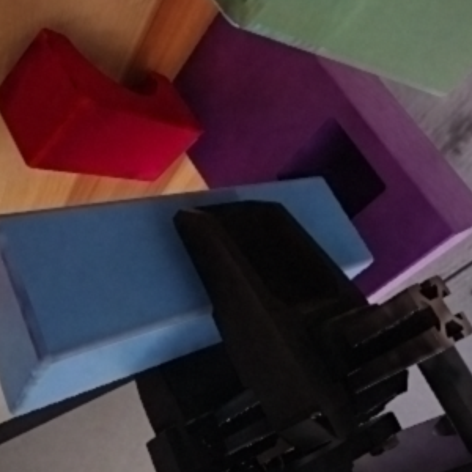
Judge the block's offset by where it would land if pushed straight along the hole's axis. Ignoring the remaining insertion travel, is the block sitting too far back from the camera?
No.
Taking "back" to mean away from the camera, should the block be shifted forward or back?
back
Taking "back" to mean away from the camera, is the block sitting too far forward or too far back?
too far forward
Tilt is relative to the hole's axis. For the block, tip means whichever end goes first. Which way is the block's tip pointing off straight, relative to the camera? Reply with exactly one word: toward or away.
toward
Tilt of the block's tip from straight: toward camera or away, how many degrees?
Toward, 10°
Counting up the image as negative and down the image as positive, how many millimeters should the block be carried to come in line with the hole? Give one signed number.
-18.4 mm
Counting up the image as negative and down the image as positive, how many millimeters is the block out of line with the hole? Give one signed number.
+18.4 mm
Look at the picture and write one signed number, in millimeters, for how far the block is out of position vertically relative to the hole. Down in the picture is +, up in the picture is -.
+18.4 mm
